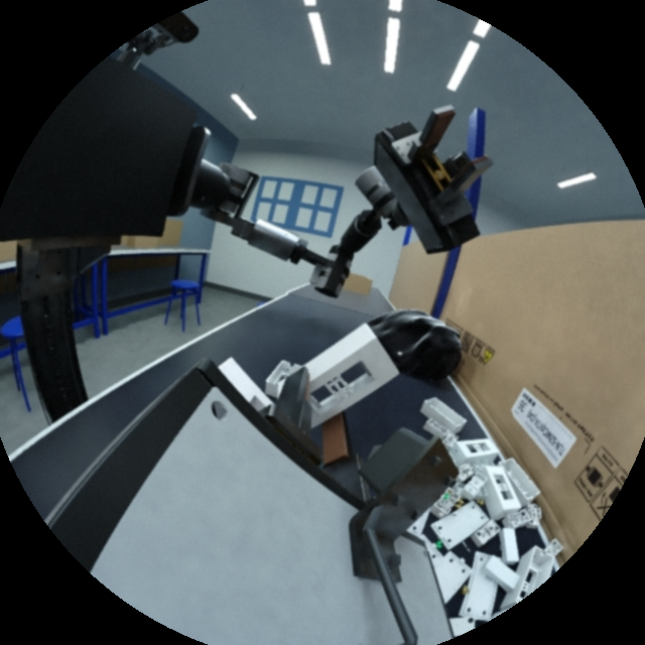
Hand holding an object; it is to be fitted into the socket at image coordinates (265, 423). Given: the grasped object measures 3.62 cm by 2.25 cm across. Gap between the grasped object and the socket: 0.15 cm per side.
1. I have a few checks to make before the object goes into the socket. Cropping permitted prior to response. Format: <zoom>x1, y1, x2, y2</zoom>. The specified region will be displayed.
<zoom>130, 290, 370, 530</zoom>
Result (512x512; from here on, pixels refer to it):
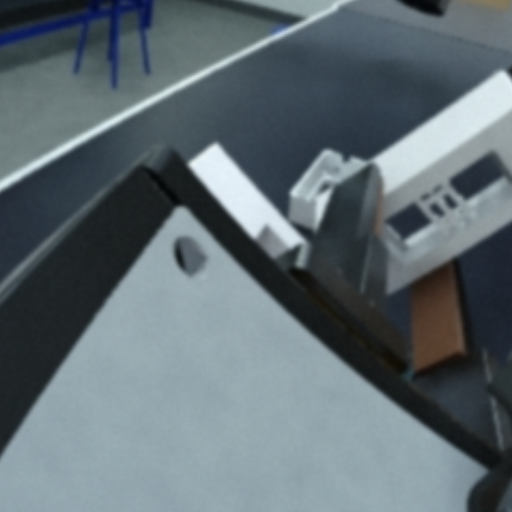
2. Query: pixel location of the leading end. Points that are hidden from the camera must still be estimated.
[347, 251]
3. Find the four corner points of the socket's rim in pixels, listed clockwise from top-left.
[266, 223], [341, 298], [315, 347], [230, 265]
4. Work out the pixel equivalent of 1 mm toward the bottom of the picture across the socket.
2.9
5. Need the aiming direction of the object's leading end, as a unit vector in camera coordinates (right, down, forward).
[-0.81, 0.58, 0.12]
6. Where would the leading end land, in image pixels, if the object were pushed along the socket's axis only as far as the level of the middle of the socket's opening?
[314, 269]
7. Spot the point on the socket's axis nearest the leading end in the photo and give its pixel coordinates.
[322, 265]
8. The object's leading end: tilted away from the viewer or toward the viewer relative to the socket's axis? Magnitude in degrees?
15° toward
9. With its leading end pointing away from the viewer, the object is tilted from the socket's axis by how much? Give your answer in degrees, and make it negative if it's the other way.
-15
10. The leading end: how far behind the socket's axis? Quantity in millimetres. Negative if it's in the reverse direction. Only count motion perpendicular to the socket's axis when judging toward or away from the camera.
15
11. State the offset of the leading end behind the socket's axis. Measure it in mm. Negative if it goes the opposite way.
15
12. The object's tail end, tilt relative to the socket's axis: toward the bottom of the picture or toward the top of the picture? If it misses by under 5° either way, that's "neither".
neither
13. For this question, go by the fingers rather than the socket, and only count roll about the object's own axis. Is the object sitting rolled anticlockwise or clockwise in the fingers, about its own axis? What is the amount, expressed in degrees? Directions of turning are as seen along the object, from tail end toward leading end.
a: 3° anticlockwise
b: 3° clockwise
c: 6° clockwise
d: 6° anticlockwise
d
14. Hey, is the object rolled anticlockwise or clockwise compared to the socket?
Anticlockwise
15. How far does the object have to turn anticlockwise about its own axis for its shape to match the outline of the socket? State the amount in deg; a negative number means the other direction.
-13
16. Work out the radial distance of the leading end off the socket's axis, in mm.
15
